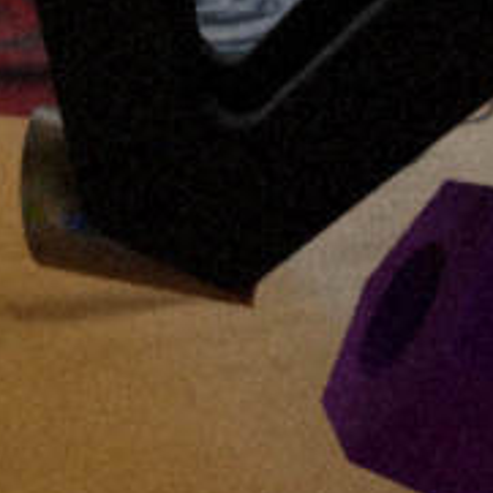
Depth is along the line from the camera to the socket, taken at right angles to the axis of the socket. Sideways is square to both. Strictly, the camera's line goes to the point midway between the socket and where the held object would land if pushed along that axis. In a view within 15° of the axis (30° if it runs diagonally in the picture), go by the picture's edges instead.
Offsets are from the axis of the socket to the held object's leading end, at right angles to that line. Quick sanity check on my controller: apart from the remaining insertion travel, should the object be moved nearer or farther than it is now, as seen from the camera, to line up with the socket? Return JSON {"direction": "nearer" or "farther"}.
{"direction": "nearer"}

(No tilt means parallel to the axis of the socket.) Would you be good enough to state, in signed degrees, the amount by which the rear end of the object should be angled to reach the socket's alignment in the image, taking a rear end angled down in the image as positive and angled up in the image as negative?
-19°

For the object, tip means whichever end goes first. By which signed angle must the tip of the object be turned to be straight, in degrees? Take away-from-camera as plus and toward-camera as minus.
+7°

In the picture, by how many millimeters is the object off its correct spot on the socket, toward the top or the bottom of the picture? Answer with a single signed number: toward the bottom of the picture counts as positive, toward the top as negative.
+1 mm
